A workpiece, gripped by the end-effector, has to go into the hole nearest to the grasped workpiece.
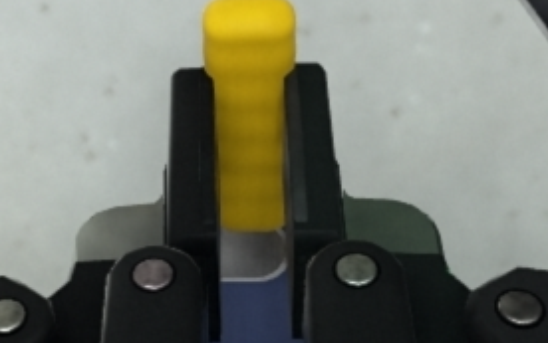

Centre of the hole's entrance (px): [234, 249]
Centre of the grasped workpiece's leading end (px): [251, 219]
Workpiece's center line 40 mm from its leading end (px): [249, 33]
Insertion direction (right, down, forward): [0.05, 0.76, 0.65]
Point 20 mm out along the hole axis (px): [234, 167]
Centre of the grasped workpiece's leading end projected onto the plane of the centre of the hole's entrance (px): [251, 259]
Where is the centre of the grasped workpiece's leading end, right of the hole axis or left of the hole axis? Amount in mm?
Right, 3.0 mm
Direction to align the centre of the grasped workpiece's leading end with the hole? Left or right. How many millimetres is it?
Left, 3.0 mm
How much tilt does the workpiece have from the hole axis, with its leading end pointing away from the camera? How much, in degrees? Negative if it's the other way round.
0
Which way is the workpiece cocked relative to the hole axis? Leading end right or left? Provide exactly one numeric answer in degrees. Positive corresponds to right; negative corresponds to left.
+1
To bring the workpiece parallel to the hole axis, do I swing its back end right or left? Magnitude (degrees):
Right, 1 degree
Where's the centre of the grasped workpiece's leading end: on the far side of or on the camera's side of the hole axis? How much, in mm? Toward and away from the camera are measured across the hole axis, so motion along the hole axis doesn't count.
Camera's side, 2.2 mm
